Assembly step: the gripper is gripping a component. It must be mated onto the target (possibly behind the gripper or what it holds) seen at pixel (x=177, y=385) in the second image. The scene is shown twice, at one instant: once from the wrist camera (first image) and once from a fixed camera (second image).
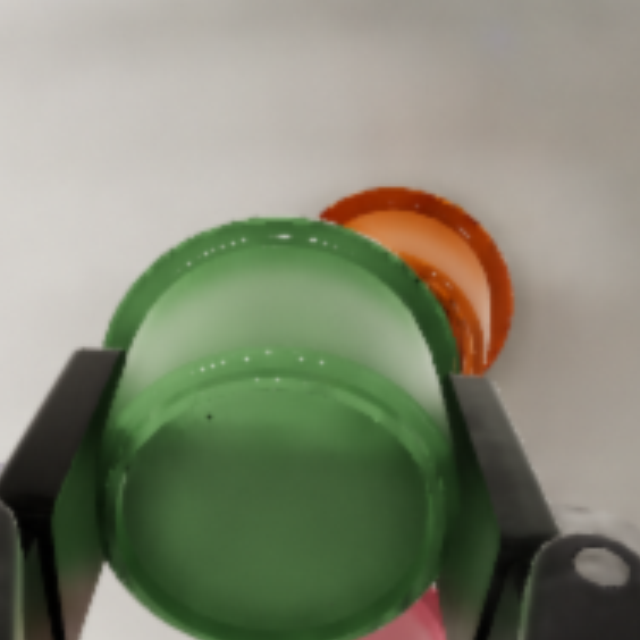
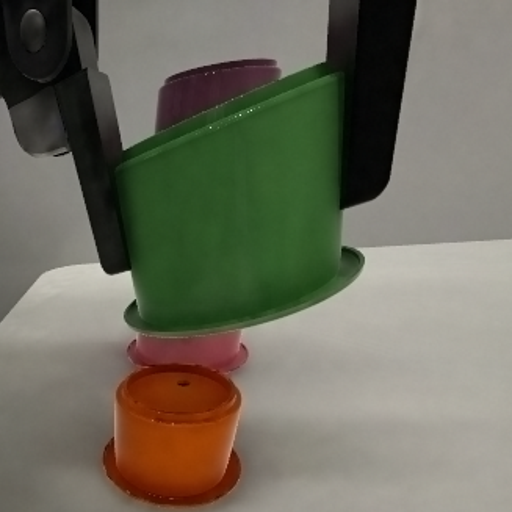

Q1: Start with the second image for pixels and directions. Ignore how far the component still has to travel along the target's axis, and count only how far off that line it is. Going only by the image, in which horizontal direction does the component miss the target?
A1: Rightward

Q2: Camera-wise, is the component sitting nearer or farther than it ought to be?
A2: nearer

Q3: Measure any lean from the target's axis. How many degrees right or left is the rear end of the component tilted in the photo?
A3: 14° left.

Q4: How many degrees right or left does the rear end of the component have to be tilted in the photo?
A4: 14° right.

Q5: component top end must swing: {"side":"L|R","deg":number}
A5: {"side":"R","deg":14}
